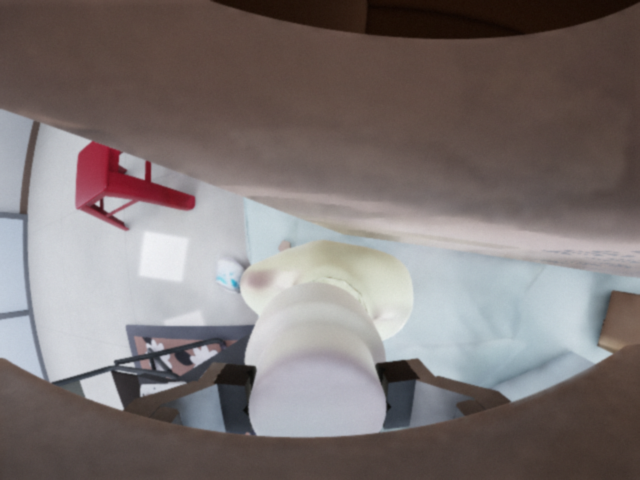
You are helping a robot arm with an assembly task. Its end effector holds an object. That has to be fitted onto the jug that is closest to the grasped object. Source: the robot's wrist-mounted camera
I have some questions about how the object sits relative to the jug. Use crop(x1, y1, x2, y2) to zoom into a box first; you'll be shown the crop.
crop(170, 180, 430, 440)
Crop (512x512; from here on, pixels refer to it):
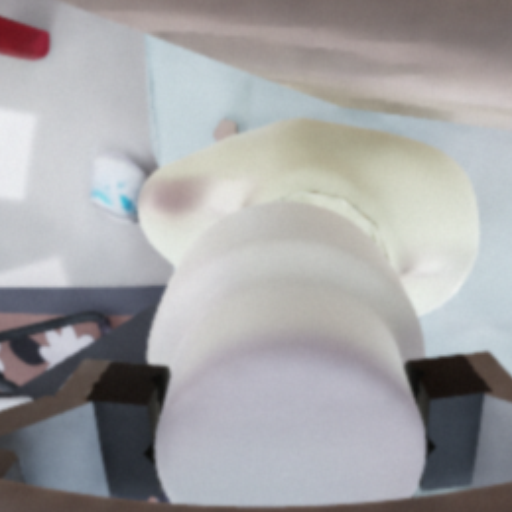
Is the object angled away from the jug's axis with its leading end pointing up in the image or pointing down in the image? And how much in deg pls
up, 1.9°
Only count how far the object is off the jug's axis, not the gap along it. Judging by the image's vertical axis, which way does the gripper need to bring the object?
Up
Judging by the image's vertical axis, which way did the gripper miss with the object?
Down
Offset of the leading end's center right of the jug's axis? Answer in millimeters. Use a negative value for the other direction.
0.6
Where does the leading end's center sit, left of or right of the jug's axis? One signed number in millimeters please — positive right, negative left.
0.6
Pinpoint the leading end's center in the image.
(284, 311)
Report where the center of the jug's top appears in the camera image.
(309, 269)
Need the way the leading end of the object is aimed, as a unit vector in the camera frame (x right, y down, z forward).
[-0.03, 0.00, 1.00]
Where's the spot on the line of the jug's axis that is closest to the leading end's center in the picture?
(281, 307)
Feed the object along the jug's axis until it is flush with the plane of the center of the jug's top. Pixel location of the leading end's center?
(311, 272)
